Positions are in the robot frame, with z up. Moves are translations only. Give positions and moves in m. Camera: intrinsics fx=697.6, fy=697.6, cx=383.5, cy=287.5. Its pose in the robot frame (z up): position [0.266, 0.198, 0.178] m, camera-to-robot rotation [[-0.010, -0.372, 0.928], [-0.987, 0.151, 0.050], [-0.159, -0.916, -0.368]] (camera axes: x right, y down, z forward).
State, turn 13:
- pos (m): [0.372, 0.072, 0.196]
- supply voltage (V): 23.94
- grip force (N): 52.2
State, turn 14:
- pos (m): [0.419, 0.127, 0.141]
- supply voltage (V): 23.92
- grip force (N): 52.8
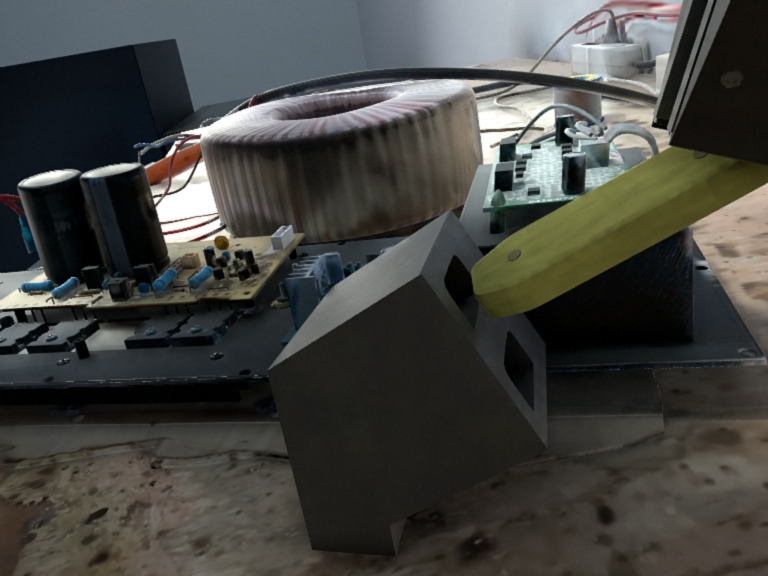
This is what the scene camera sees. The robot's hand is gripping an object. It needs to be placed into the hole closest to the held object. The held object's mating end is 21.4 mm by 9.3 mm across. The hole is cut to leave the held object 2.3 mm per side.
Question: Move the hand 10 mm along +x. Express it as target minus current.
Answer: [0.010, 0.000, 0.000]
